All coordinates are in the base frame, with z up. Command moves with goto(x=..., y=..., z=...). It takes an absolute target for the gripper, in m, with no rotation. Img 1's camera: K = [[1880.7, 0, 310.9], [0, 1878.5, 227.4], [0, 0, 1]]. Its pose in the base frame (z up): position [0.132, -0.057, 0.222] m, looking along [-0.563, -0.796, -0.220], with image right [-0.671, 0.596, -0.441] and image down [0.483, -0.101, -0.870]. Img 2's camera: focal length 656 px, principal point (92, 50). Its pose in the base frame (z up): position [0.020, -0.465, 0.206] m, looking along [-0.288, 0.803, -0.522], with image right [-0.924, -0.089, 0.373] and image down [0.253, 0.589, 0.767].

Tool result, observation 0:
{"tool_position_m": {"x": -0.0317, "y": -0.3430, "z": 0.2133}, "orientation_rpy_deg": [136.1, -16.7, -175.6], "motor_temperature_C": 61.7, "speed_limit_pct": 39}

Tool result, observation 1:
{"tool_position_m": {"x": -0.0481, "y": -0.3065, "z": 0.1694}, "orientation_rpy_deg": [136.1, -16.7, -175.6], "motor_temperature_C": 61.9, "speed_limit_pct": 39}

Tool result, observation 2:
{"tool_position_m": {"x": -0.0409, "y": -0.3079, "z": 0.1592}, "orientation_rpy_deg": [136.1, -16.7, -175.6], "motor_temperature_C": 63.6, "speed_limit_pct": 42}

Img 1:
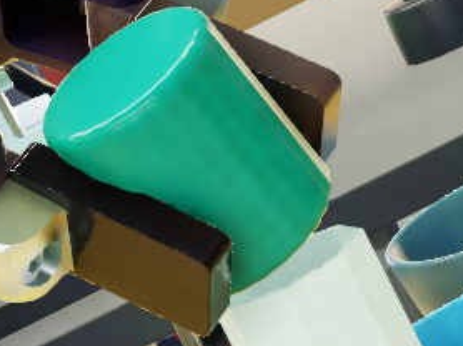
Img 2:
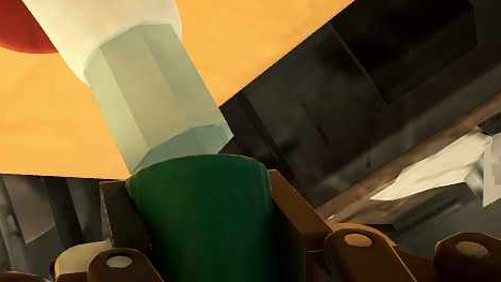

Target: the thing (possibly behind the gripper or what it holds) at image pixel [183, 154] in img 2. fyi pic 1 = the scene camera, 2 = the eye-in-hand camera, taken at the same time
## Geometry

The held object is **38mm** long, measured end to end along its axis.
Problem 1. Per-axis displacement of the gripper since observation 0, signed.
{"x": -0.0092, "y": 0.0351, "z": -0.0541}

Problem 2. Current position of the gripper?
{"x": -0.0409, "y": -0.3079, "z": 0.1592}

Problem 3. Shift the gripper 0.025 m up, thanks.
goto(x=-0.0409, y=-0.3079, z=0.1842)
